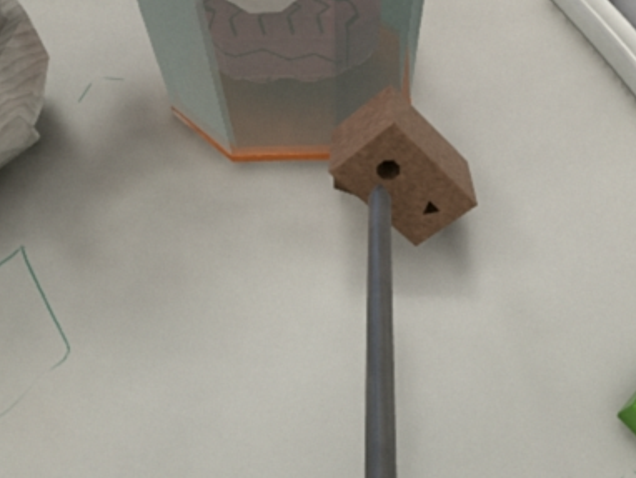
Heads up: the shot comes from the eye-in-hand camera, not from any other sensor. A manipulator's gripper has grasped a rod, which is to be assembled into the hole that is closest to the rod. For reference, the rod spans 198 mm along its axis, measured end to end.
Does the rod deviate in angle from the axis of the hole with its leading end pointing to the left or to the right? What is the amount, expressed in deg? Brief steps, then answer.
Leading end at [379, 186]
50 mm back along its center line: [379, 303]
If it were straight, that would be at [383, 304]
The difference has a component of 4.1 px to the left
At about 4.36 px/mm, that's 4.1 / 4.36 = 0.9 mm
Its back end leans asin(0.9 / 50) = 1° that way, so its leading end points to the right
=> right, 1 degree
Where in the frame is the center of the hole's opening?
[388, 170]
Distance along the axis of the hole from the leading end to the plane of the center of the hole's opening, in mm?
12.0 mm
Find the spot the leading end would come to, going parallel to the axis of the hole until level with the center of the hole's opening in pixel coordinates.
[378, 165]
